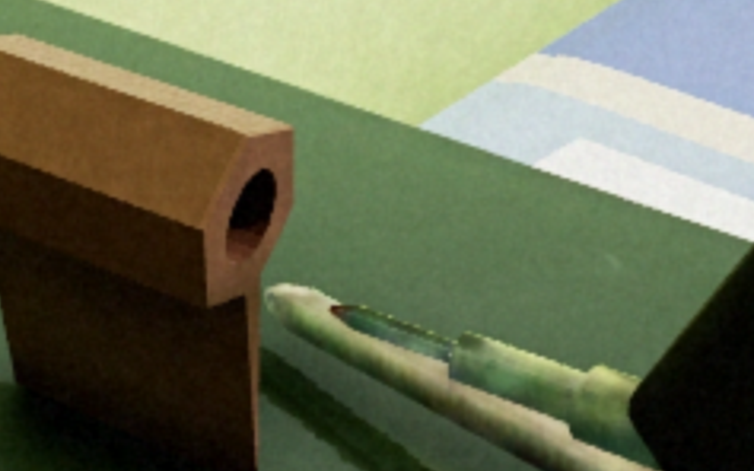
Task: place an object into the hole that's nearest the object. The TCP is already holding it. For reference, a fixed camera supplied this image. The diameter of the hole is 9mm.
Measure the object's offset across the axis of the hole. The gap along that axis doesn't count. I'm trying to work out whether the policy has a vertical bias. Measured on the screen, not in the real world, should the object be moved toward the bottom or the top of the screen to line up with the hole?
Top

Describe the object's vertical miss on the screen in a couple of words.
Too far down

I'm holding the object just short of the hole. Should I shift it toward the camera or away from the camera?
I should shift it toward the camera.
